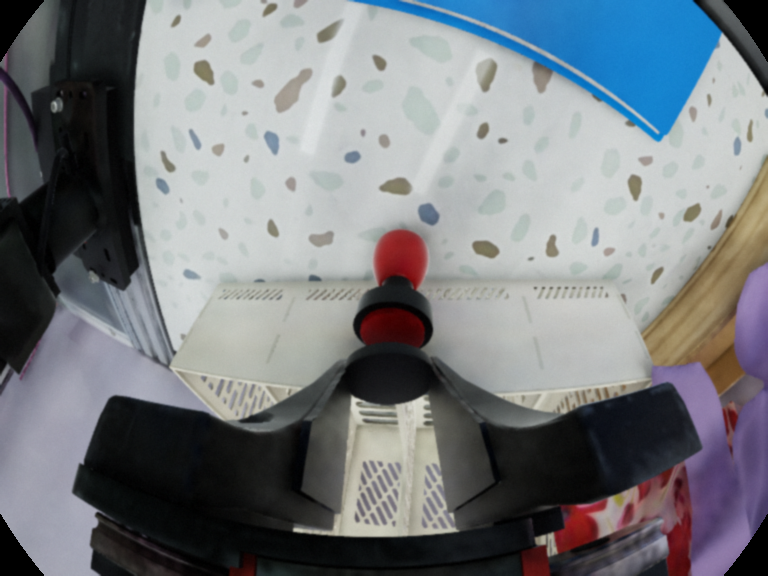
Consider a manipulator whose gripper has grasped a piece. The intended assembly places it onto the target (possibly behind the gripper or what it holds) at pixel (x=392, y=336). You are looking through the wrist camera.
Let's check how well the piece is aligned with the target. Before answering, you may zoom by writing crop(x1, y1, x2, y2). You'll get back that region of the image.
crop(330, 290, 470, 430)
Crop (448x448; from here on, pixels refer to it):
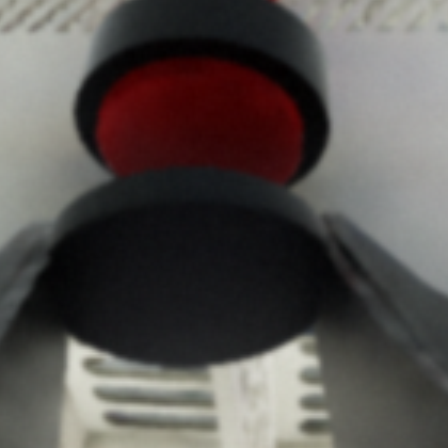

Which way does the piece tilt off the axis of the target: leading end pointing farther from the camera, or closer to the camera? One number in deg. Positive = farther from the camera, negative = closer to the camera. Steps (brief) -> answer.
If it were straight, the piece would be seen about 57° from end-on
It's seen about 54° from end-on
Its back end leans 57 - 54 = 3° closer to the camera, so its leading end points farther from the camera
=> 3

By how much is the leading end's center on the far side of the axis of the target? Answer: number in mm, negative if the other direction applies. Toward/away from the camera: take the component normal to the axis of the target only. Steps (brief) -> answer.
Leading end at (187, 258), target at (198, 148)
Gap along the axis ≈ 17.5 mm
Pushed straight on, it lands at (198, 161)
Its miss has a component of 13.3 px farther from the camera
Scale that way ≈ 4.15 px/mm
Offset = 13.3 / 4.15 = 3.2 mm
=> 3.2

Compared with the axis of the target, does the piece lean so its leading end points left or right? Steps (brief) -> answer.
Leading end at (187, 258)
10 mm back along its center line: (188, 317)
If it were straight, that would be at (179, 319)
The difference has a component of 8.3 px right
At about 7.48 px/mm, that's 8.3 / 7.48 = 1.1 mm
Its back end leans asin(1.1 / 10) = 6° that way, so its leading end points left
=> left

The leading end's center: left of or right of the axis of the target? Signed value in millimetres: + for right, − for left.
0.3

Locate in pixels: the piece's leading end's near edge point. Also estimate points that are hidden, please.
(197, 163)

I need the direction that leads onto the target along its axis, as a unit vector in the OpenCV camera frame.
[0.11, -0.66, 0.74]
